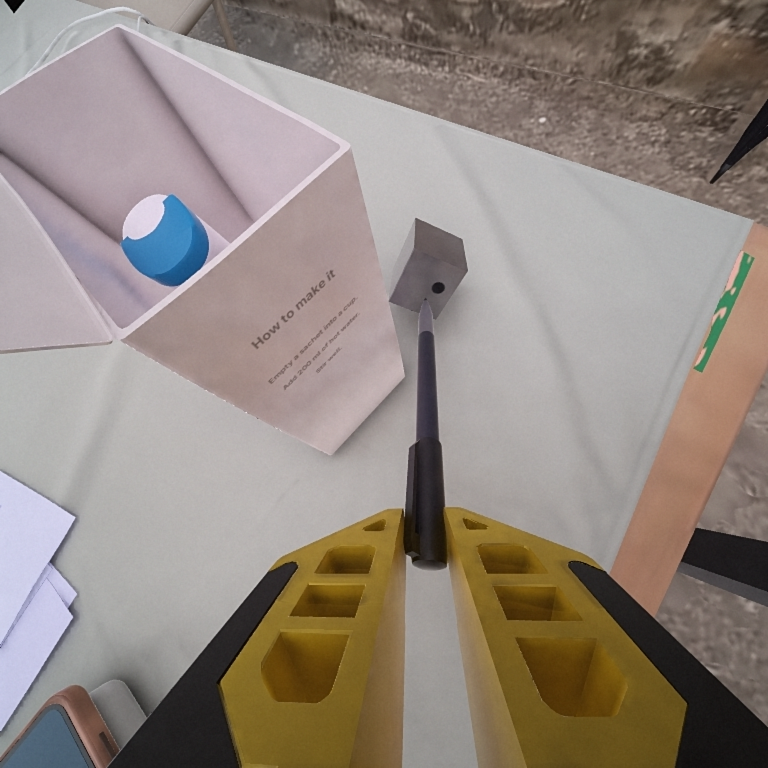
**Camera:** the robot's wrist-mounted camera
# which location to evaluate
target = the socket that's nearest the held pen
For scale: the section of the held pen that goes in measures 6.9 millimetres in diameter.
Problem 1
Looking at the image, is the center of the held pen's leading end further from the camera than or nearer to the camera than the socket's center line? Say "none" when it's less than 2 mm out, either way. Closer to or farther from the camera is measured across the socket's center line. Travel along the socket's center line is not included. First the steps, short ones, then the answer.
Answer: Leading end at (425, 298), socket at (438, 288)
Gap along the axis ≈ 1.2 mm
Pushed straight in, it lands at (425, 297)
Its miss has a component of 8.2 px further from the camera
Scale that way ≈ 1.42 px/mm
Offset = 8.2 / 1.42 = 5.8 mm
Answer: Further
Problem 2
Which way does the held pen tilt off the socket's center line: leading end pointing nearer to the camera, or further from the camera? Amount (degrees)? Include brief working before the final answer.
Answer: If it were straight, the held pen would be seen about 34° from end-on
It's seen about 29° from end-on
Its tail end leans 34 - 29 = 5° nearer to the camera, so its leading end points further from the camera
Answer: Further, 5 degrees
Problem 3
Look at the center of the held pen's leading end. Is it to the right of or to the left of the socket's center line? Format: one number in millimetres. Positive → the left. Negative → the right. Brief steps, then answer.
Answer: Leading end at (425, 298), socket at (438, 288)
Gap along the axis ≈ 1.2 mm
Pushed straight in, it lands at (425, 297)
Its miss has a component of 13.0 px to the left
Scale that way ≈ 1.65 px/mm
Offset = 13.0 / 1.65 = 7.9 mm
Answer: +7.9
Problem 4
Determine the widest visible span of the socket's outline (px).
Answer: 13 px
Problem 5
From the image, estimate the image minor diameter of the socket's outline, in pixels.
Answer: 11 px
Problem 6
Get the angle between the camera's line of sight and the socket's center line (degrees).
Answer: 32 degrees
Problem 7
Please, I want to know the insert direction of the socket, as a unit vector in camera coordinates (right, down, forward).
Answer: [0.09, -0.76, 0.64]
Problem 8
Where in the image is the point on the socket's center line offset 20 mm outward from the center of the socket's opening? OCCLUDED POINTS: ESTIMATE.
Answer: (439, 307)
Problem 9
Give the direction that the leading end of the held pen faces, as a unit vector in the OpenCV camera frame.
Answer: [0.09, -0.70, 0.71]
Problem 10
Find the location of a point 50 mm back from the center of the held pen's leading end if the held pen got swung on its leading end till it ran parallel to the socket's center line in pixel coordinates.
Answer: (425, 354)
